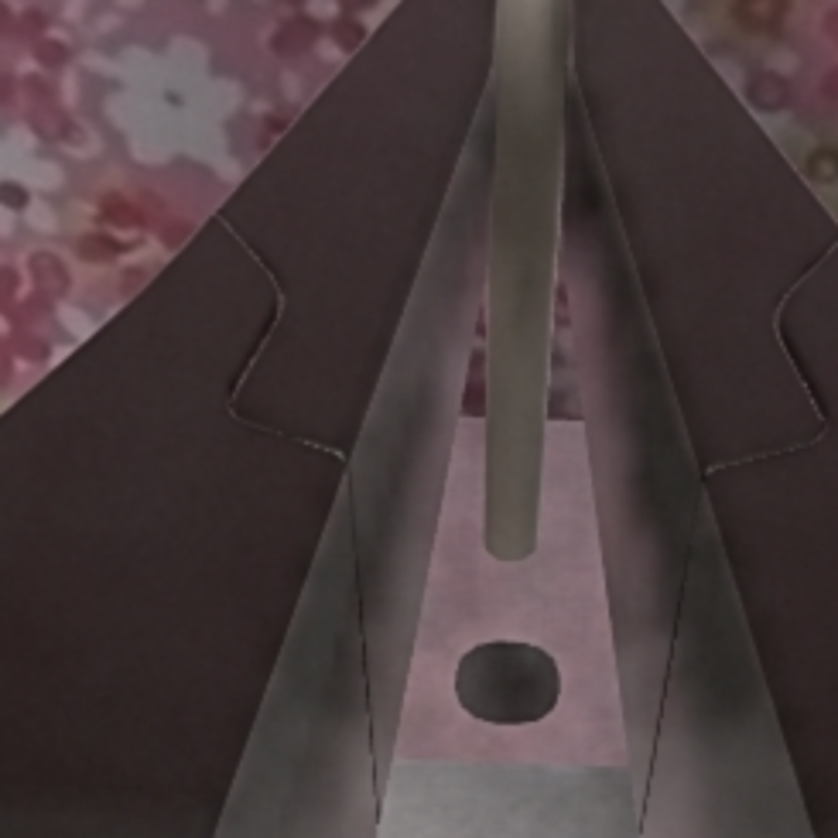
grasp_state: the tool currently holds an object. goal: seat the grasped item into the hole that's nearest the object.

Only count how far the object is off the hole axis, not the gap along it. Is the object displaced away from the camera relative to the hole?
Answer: No
